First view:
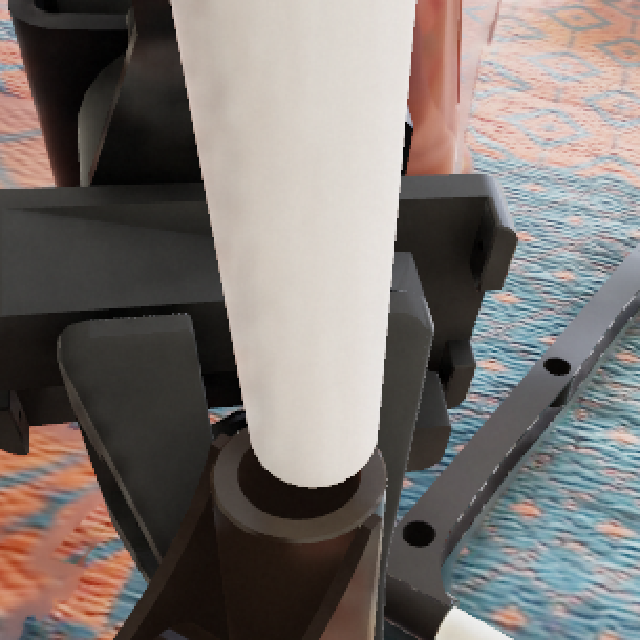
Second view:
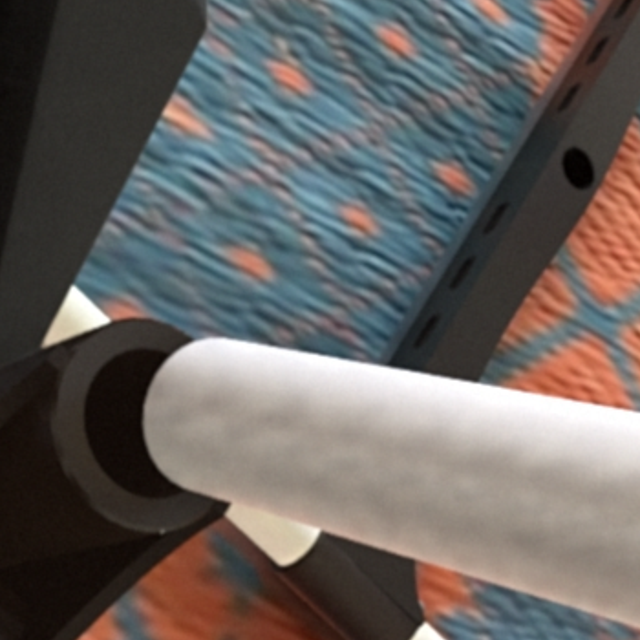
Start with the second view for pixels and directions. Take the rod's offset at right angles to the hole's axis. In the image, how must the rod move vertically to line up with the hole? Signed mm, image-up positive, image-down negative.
+0.9 mm
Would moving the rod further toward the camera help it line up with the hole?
Yes
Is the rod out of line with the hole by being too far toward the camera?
No
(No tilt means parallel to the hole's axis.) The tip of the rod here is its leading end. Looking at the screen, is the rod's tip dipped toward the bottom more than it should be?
No
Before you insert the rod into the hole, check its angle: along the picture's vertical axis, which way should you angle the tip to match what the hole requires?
Down
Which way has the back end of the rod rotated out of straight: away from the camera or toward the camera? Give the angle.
Toward the camera, 7°
